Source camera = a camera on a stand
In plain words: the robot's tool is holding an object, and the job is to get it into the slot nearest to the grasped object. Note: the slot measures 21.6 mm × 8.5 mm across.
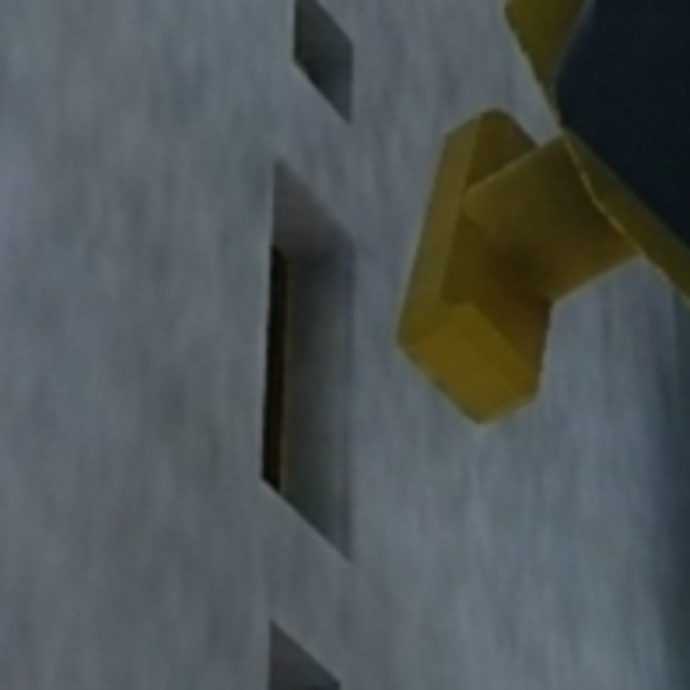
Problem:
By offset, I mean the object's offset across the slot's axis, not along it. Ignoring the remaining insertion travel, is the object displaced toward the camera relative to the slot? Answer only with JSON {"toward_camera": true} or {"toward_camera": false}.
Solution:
{"toward_camera": true}
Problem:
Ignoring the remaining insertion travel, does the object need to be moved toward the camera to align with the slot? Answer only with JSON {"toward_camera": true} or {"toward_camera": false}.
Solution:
{"toward_camera": false}
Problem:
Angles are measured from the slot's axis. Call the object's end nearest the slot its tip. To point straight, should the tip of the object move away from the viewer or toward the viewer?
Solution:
toward
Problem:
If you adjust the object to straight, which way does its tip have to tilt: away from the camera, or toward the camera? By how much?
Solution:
Toward the camera, 5 degrees
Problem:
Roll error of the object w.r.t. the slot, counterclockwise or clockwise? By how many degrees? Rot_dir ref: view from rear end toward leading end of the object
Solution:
21° clockwise
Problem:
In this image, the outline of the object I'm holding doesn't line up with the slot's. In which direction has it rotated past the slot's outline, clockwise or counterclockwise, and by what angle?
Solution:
Clockwise, 21°.
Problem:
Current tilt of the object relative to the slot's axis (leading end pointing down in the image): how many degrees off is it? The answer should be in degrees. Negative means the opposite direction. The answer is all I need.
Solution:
13
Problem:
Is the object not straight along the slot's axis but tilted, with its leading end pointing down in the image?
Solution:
Yes
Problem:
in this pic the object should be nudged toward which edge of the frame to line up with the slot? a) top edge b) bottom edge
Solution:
b
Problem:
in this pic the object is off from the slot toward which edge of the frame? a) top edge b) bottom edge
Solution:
a
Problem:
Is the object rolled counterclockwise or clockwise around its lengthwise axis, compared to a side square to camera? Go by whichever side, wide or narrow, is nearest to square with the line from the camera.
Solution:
Counterclockwise
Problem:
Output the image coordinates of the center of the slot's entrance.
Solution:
(314, 351)
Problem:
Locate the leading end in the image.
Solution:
(453, 280)
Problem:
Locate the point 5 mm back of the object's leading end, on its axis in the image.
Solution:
(534, 232)
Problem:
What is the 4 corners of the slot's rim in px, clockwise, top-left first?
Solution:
(280, 162), (356, 245), (350, 551), (267, 471)
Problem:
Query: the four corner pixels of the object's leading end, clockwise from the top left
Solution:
(433, 135), (518, 225), (475, 442), (379, 342)
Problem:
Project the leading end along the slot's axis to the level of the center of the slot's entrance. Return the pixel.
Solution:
(234, 344)
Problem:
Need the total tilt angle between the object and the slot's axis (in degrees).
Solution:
14
